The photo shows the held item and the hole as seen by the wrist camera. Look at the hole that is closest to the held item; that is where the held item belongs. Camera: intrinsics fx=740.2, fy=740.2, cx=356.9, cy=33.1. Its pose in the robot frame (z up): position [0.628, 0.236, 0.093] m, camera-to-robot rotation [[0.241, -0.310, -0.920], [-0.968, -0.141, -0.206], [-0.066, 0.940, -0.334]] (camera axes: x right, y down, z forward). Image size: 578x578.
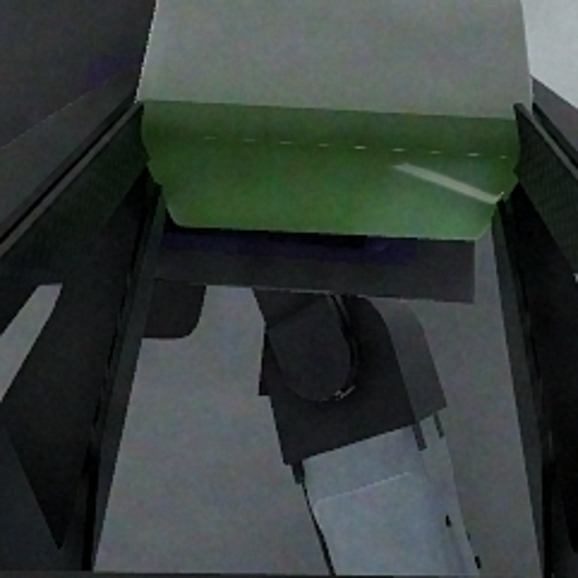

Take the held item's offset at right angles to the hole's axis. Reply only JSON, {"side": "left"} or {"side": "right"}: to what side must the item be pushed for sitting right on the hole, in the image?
{"side": "left"}

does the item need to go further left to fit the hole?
yes

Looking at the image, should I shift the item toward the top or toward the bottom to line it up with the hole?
Shift it toward the top of the image.

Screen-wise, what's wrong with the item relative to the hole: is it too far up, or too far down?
It's too far down on the screen.

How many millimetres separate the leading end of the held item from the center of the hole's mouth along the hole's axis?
Hard to tell from nearly end-on: probably 5 to 20 mm. A side view would help.
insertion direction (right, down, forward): [-0.24, 0.31, 0.92]
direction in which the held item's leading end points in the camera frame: [-0.06, 0.54, 0.84]

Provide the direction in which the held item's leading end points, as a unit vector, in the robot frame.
[-0.95, -0.19, 0.23]

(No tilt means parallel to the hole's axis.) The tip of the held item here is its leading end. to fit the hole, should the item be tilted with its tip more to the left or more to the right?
left

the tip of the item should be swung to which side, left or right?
left
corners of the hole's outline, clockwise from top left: (118, 70), (398, 105), (391, 251), (89, 226)
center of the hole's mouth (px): (255, 161)

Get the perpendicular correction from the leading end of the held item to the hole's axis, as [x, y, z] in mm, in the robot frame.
[0.0, 12.5, -0.2]
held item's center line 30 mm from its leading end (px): (338, 80)

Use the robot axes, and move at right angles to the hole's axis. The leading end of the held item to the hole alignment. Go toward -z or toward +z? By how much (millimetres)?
-z, 0.2 mm
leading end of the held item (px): (332, 162)
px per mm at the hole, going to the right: 5.5
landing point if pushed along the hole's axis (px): (322, 169)

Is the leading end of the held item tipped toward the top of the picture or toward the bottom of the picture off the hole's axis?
down

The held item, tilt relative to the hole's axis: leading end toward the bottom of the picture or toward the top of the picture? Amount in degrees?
down, 14 degrees
